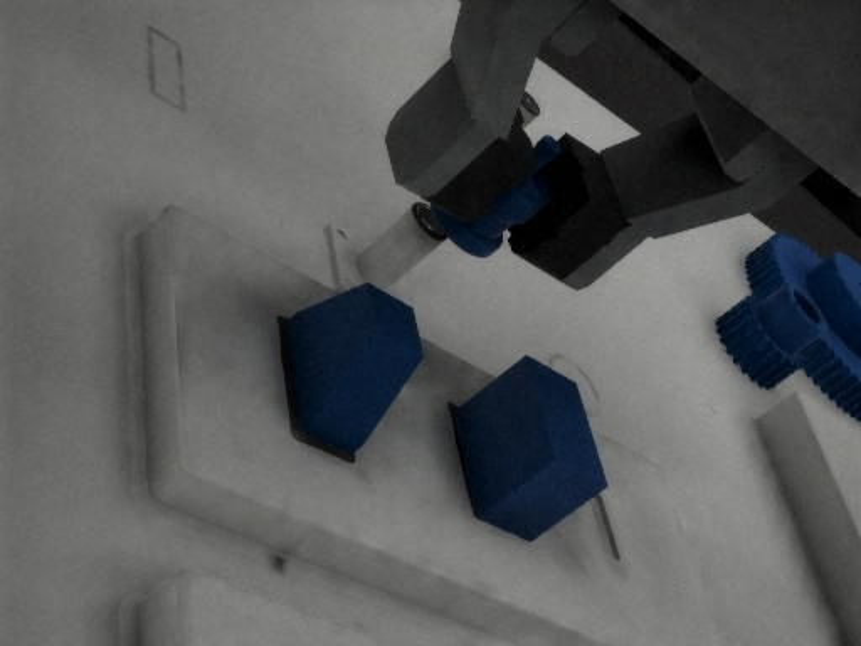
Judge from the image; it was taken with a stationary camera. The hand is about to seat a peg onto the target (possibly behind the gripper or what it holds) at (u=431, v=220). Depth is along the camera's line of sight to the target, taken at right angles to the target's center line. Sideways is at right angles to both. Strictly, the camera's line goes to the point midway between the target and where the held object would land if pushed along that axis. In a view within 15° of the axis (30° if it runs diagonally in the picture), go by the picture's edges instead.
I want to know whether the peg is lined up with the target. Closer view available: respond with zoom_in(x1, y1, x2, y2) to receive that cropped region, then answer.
zoom_in(360, 60, 610, 310)
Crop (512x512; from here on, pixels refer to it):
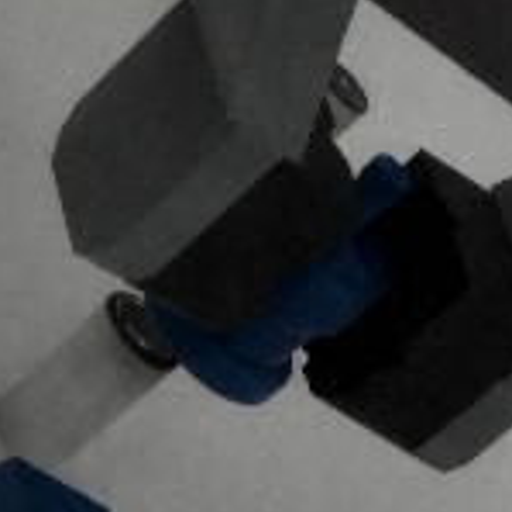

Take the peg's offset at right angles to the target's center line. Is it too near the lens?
Yes

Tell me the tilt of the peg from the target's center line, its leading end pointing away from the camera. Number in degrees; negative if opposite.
1
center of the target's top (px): (146, 327)
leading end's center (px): (204, 339)
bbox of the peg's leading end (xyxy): [139, 269, 267, 409]
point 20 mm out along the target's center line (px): (313, 176)
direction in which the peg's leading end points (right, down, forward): [-0.68, 0.58, 0.46]
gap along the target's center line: 4.2 mm
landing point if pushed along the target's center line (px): (169, 369)
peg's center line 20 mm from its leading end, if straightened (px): (376, 186)
